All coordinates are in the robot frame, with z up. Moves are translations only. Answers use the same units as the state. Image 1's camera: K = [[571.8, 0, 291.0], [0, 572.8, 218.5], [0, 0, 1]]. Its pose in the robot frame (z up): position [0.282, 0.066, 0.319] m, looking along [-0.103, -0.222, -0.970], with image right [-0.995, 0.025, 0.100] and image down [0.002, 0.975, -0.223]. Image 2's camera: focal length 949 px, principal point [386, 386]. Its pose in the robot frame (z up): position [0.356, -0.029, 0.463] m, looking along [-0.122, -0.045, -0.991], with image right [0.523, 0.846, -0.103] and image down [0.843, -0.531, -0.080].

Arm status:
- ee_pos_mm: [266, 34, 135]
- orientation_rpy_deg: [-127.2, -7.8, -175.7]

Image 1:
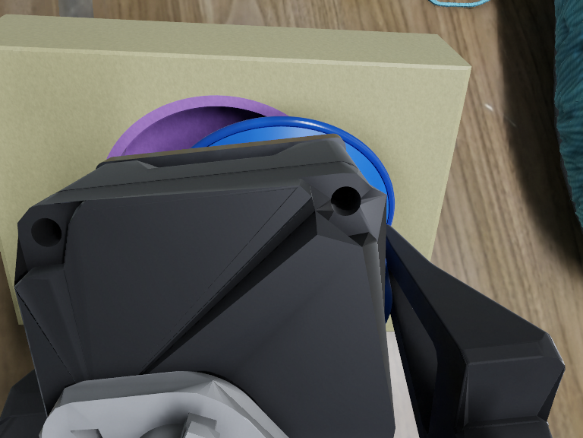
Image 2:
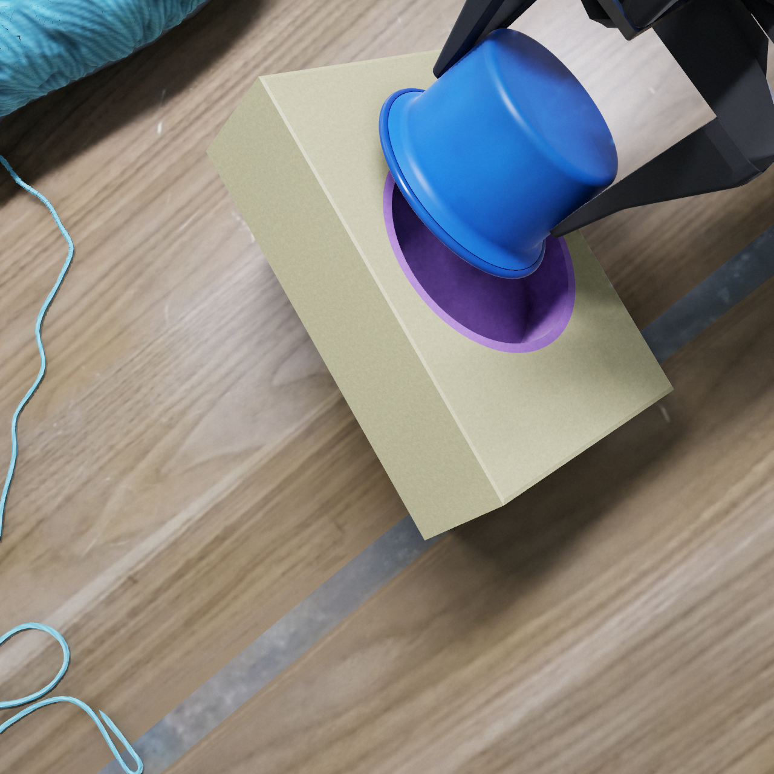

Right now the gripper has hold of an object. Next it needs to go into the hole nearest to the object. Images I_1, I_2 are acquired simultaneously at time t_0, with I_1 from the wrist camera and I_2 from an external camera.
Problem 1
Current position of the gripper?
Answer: [266, 34, 135]
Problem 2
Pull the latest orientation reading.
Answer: [-127.2, -7.8, -175.7]
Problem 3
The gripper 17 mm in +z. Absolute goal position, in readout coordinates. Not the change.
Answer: [266, 34, 152]
